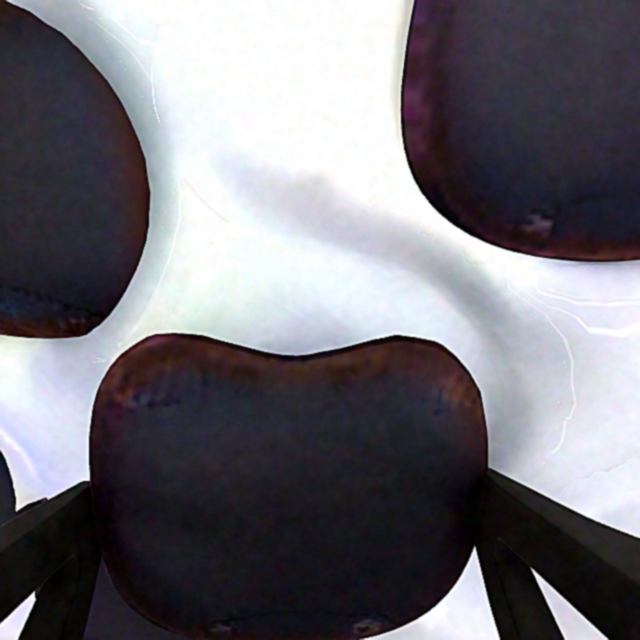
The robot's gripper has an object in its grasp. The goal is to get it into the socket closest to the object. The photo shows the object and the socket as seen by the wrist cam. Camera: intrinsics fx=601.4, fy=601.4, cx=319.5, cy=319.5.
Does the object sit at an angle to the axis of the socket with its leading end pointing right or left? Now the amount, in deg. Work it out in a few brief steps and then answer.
Leading end at (288, 494)
10 mm back along its center line: (288, 530)
If it were straight, that would be at (278, 531)
The difference has a component of 9.1 px right
At about 5.37 px/mm, that's 9.1 / 5.37 = 1.7 mm
Its rear end leans asin(1.7 / 10) = 10° that way, so its leading end points left
Answer: 10° left
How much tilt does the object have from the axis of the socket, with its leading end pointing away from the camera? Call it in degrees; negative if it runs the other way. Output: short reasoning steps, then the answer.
Leading end at (288, 494)
10 mm back along its center line: (288, 530)
If it were straight, that would be at (278, 531)
The difference has a component of 3.2 px toward the camera
At about 3.89 px/mm, that's 3.2 / 3.89 = 0.8 mm
Its rear end leans asin(0.8 / 10) = 5° that way, so its leading end points away from the camera
Answer: 5
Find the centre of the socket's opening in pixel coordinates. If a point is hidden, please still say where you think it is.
(360, 422)
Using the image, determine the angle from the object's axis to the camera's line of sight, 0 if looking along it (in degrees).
40
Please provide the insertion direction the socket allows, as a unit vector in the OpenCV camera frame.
[0.13, -0.45, 0.89]
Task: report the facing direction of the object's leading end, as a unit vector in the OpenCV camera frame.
[-0.05, -0.40, 0.92]
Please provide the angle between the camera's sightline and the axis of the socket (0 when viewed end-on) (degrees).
36
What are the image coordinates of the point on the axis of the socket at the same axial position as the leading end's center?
(350, 501)
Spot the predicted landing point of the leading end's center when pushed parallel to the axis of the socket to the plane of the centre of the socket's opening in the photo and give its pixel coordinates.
(308, 417)
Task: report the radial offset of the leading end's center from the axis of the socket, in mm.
12.5
